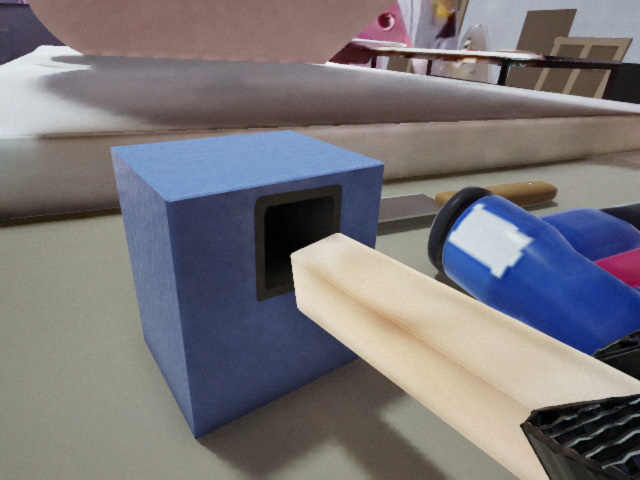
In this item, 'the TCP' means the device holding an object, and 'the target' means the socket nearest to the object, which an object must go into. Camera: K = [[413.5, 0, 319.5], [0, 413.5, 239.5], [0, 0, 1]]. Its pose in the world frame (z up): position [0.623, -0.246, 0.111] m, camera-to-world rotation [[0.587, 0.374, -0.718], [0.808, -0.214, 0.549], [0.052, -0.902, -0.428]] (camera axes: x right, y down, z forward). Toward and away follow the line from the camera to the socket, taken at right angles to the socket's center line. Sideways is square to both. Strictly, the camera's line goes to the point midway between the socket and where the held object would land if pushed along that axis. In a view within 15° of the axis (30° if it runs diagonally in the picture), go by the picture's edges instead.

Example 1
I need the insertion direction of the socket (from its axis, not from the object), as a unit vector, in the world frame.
[-1.00, 0.00, 0.00]
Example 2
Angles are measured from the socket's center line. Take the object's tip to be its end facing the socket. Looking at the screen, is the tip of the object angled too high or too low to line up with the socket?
Too low
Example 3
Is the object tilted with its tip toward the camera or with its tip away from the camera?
It's tilted 3° with its tip toward the camera.
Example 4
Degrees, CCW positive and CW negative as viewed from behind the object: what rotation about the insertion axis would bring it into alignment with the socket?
-9°
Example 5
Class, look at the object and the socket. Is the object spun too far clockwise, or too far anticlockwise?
anticlockwise
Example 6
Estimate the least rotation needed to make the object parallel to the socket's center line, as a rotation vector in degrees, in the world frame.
[0, 0, -3]
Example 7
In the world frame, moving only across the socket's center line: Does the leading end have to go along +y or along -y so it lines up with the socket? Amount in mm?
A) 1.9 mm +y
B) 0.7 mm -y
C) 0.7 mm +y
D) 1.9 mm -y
D
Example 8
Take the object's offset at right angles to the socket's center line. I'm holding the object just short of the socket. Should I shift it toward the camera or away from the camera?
I should shift it toward the camera.
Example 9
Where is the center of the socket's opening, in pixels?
(300, 242)
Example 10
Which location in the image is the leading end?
(317, 269)
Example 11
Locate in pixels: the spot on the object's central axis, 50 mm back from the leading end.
(469, 370)
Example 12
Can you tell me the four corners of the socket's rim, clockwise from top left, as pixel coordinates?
(263, 207), (334, 193), (329, 270), (265, 291)
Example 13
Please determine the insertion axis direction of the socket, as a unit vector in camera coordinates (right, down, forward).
[-0.59, -0.37, 0.72]
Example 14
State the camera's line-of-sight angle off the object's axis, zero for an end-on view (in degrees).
49°
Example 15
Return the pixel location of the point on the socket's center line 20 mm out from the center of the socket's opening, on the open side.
(343, 271)
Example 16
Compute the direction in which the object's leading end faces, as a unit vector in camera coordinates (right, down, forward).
[-0.63, -0.37, 0.68]
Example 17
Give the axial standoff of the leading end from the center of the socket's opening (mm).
6.3 mm
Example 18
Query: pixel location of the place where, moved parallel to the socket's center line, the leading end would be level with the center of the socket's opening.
(304, 260)
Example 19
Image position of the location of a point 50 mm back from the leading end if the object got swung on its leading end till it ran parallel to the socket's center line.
(461, 374)
